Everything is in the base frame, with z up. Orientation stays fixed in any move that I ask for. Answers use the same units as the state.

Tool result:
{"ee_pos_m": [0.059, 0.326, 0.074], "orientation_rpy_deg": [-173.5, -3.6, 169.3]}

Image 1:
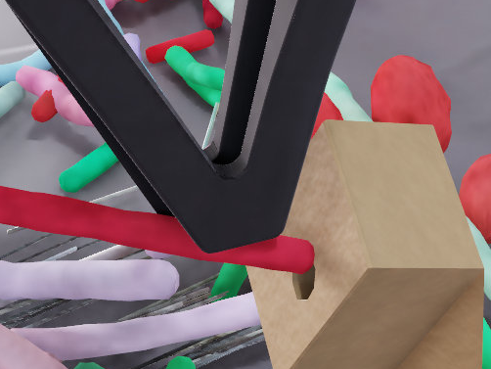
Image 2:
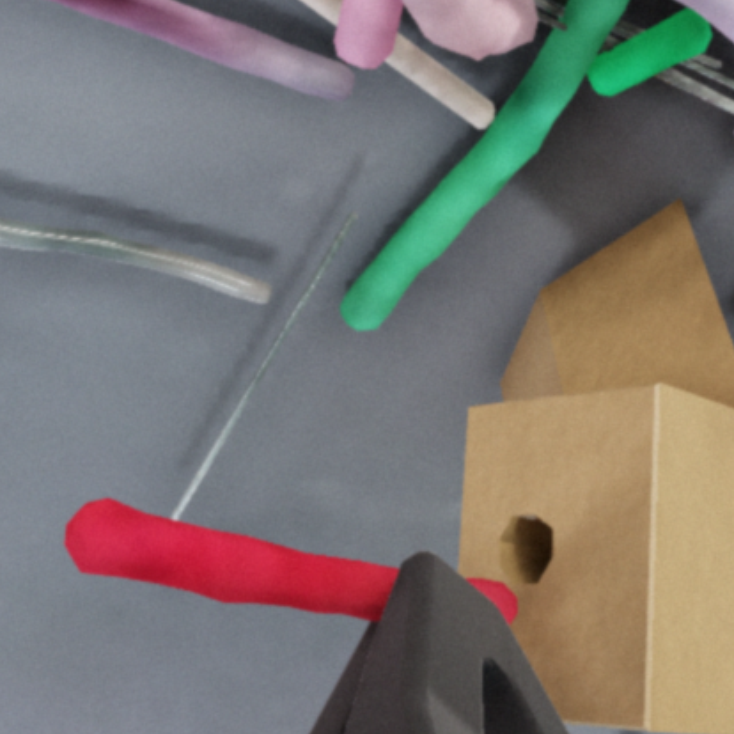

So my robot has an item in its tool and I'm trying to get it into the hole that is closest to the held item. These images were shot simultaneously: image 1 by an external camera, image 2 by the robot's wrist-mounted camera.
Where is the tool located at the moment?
[0.059, 0.326, 0.074]

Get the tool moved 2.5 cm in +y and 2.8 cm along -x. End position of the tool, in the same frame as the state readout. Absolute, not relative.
[0.031, 0.351, 0.074]
